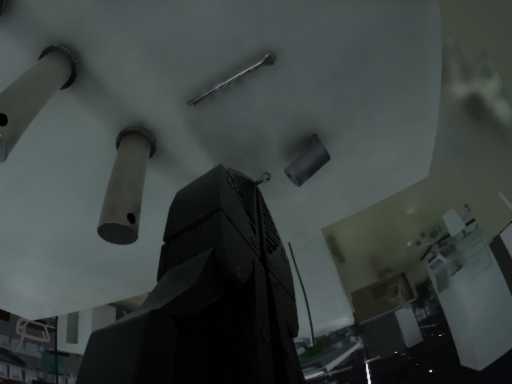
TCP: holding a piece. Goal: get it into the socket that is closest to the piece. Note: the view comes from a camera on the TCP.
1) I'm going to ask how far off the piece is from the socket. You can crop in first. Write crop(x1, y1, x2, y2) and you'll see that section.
crop(220, 100, 320, 200)
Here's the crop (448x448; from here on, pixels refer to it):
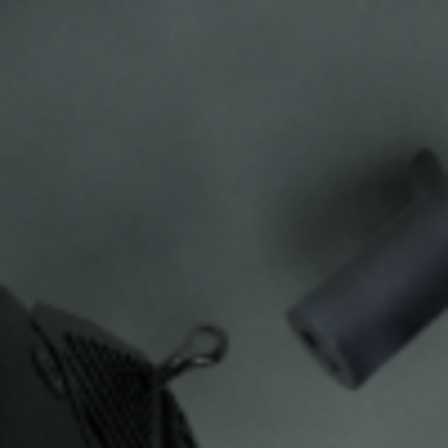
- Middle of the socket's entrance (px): [320, 351]
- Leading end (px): [224, 330]
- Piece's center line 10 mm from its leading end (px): [167, 370]
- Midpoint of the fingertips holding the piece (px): [81, 433]
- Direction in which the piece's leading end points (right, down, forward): [0.82, -0.57, 0.04]
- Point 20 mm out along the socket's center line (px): [215, 441]
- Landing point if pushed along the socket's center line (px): [269, 292]
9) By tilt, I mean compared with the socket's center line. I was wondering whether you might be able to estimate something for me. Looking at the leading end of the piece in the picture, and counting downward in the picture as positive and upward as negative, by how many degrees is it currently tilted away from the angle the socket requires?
+6°
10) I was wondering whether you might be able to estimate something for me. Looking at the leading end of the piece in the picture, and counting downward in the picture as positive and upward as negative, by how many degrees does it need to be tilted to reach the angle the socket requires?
-6°
